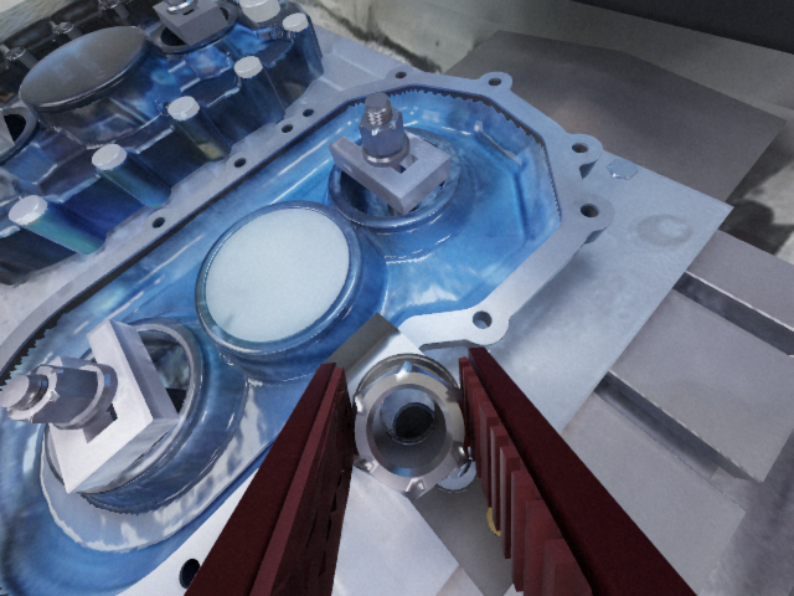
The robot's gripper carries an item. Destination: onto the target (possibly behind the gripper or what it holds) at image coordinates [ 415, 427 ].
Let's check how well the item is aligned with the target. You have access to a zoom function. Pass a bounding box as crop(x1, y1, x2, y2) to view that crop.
crop(290, 300, 480, 490)
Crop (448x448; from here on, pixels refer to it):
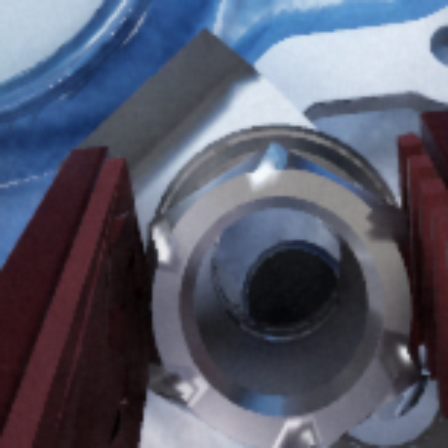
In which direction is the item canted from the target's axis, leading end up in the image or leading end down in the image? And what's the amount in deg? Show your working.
Leading end at [278, 257]
20 mm back along its center line: [280, 290]
If it were straight, that would be at [257, 251]
The difference has a component of 39.5 px down in the image
At about 11.55 px/mm, that's 39.5 / 11.55 = 3.4 mm
Its back end leans asin(3.4 / 20) = 10° that way, so its leading end points up in the image
Answer: 10° up
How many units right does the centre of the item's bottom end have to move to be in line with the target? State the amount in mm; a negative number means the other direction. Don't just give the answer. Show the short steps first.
Leading end at [278, 257], target at [294, 300]
Gap along the axis ≈ 6.8 mm
Pushed straight on, it lands at [283, 258]
Its miss has a component of 10.5 px left
Scale that way ≈ 7.65 px/mm
Offset = 10.5 / 7.65 = 1.4 mm
Answer: 1.4
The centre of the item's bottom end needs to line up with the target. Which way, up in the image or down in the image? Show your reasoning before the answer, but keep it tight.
Leading end at [278, 257], target at [294, 300]
Gap along the axis ≈ 6.8 mm
Pushed straight on, it lands at [283, 258]
Its miss has a component of 41.9 px up in the image
Scale that way ≈ 8.36 px/mm
Offset = 41.9 / 8.36 = 5.0 mm
Answer: down
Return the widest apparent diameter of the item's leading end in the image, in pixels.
279
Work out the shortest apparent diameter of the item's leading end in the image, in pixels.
260
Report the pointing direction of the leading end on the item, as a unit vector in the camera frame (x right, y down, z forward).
[0.03, 0.23, 0.97]
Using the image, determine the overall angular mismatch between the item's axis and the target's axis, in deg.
11
